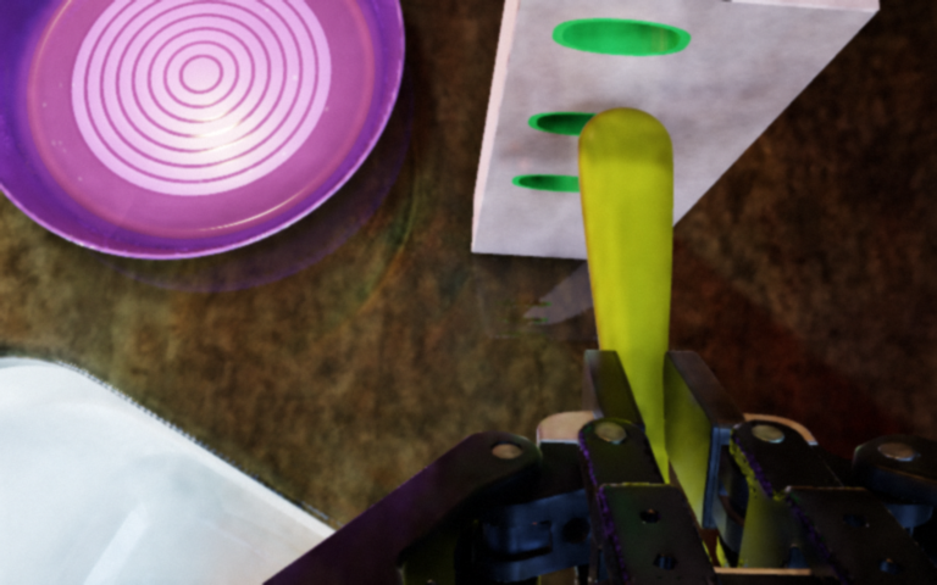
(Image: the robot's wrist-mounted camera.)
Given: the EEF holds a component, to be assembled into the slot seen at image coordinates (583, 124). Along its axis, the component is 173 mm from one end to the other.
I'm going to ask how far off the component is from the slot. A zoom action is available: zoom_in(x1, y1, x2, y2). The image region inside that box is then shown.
zoom_in(370, 0, 890, 520)
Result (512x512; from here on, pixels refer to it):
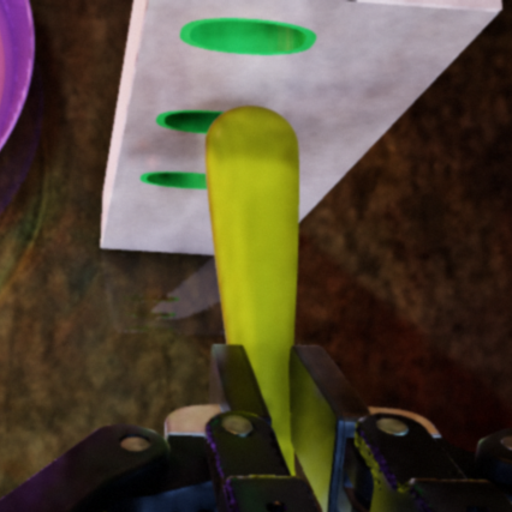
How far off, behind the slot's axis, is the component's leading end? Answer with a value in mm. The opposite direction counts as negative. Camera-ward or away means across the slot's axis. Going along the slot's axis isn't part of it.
-16
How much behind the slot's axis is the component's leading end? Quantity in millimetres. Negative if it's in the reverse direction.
-16
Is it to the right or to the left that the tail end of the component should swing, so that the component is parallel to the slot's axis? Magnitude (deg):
left, 2°
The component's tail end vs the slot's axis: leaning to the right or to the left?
right
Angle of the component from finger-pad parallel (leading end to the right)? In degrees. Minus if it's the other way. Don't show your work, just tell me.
-1
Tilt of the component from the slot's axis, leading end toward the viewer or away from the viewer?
toward
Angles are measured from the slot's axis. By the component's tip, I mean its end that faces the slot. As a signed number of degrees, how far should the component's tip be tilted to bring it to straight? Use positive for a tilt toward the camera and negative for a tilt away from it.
-7°
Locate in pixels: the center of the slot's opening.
(210, 122)
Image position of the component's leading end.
(249, 106)
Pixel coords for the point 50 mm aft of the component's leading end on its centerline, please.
(256, 307)
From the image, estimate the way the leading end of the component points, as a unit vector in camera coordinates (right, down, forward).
[-0.01, -0.99, 0.14]
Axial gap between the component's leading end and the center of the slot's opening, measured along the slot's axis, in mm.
4 mm
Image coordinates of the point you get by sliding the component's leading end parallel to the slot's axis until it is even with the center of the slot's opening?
(249, 91)
